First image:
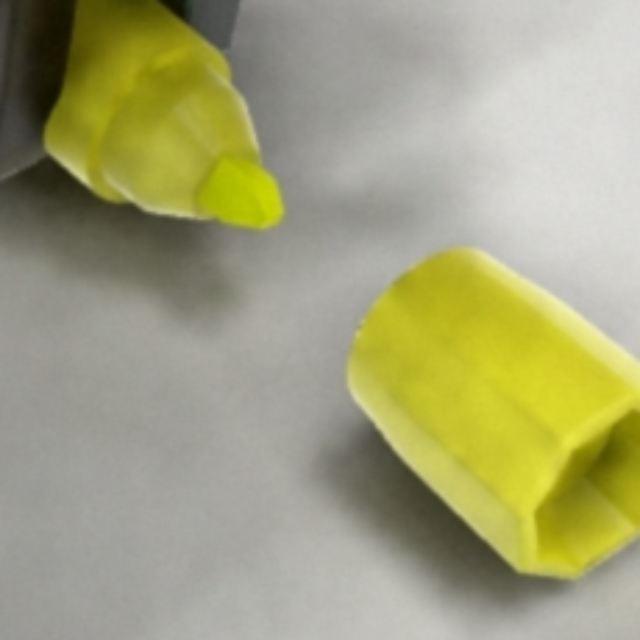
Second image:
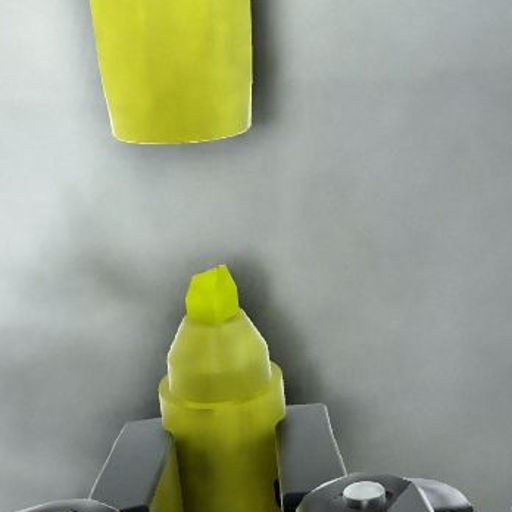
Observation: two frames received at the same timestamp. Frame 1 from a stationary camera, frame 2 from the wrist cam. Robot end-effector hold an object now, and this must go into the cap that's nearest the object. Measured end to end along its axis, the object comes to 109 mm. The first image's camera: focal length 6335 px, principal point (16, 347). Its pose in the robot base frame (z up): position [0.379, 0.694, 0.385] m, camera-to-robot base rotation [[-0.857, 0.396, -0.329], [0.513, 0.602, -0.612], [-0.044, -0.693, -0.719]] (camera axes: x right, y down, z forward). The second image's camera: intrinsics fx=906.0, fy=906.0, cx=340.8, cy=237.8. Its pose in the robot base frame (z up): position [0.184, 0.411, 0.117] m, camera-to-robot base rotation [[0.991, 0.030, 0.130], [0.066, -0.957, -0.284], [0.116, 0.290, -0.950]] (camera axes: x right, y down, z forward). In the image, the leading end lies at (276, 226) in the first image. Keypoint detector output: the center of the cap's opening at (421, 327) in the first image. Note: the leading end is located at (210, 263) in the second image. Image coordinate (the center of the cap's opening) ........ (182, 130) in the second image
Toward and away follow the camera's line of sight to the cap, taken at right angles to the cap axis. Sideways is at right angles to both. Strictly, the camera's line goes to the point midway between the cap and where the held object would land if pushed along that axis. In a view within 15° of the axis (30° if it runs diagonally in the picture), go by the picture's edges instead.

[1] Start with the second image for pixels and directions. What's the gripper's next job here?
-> It's lined up and straight, so guide it straight in.
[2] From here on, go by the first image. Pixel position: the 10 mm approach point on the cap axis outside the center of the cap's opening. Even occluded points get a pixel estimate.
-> (344, 260)
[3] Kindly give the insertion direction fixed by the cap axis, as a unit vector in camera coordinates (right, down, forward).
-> [0.60, 0.56, -0.57]
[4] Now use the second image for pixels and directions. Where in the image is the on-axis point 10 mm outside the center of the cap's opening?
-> (190, 212)
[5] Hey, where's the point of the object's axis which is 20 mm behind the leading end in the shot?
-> (226, 409)
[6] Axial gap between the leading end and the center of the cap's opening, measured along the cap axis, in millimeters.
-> 16.7 mm
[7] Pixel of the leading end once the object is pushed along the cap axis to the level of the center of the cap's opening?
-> (199, 130)
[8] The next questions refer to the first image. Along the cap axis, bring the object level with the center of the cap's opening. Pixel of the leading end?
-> (402, 337)
